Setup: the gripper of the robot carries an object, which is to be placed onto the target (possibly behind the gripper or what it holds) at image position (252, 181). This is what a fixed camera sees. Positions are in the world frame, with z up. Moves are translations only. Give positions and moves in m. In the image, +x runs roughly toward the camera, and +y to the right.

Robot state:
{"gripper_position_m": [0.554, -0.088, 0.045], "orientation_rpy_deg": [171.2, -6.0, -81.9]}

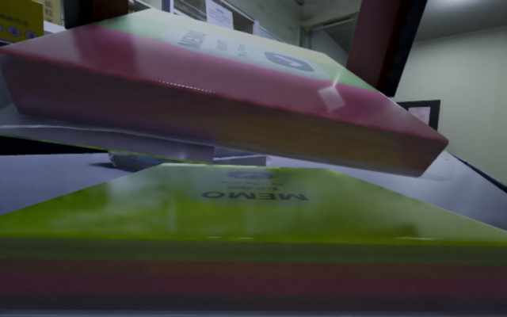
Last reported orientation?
[171.2, -6.0, -81.9]
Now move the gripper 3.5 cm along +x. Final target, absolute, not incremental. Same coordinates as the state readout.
[0.589, -0.088, 0.045]
